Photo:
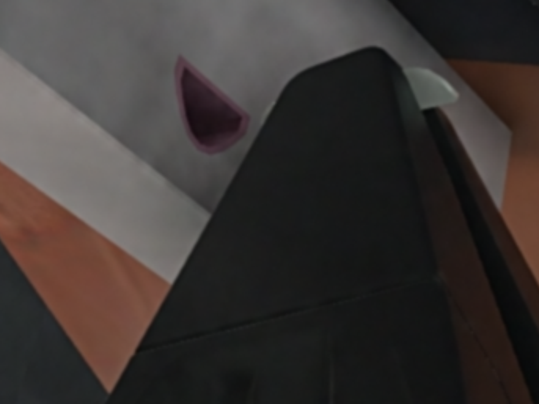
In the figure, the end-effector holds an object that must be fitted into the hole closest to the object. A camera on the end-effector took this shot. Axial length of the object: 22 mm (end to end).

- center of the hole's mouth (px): (206, 117)
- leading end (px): (265, 124)
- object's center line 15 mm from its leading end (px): (389, 101)
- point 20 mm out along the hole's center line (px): (365, 88)
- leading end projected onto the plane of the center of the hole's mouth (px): (209, 134)

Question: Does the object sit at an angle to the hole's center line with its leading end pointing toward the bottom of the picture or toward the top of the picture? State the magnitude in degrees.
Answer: 1° down
